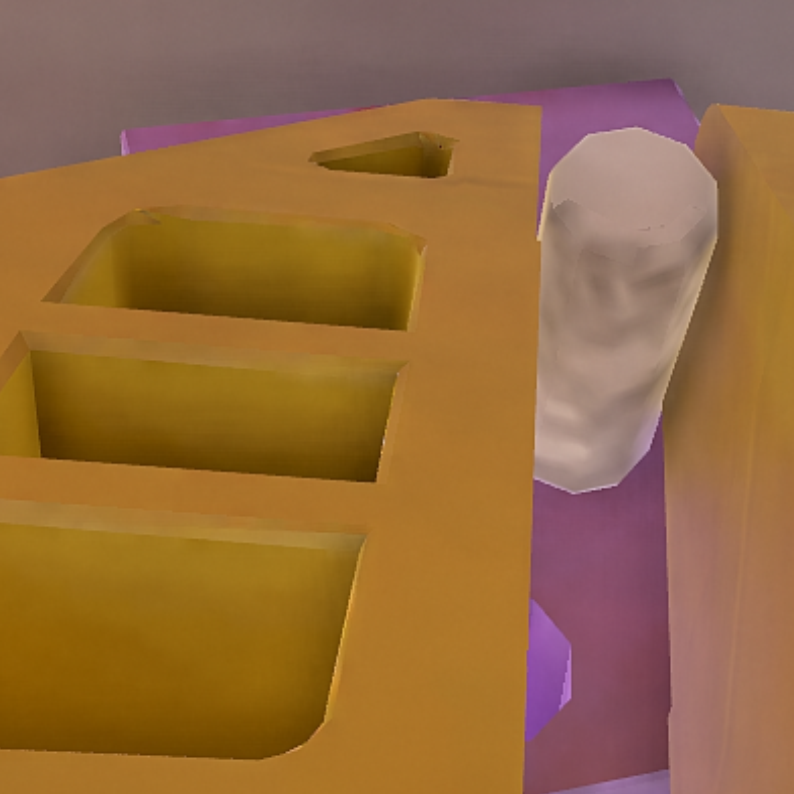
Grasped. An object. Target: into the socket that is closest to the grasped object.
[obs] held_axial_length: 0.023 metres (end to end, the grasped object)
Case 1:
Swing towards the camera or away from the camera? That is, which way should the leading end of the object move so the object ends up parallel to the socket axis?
Towards

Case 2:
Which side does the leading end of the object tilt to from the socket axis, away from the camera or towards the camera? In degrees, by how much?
15.2° away

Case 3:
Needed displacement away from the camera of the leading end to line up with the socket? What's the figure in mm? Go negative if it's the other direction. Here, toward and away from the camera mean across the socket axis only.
-2.2

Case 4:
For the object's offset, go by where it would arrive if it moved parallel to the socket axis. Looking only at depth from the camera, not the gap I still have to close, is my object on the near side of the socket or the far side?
It's on the far side.

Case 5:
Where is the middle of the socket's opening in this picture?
[470, 662]

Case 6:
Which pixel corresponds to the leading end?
[574, 437]

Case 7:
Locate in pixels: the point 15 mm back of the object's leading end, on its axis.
[613, 285]

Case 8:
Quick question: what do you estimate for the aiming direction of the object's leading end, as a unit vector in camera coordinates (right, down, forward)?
[-0.11, 0.51, 0.85]

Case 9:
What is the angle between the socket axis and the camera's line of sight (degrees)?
37.7

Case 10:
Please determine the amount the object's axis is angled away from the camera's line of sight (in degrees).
29.6

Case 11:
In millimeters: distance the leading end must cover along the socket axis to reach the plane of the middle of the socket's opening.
17.7 mm

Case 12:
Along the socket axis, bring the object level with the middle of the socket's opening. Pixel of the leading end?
[540, 642]
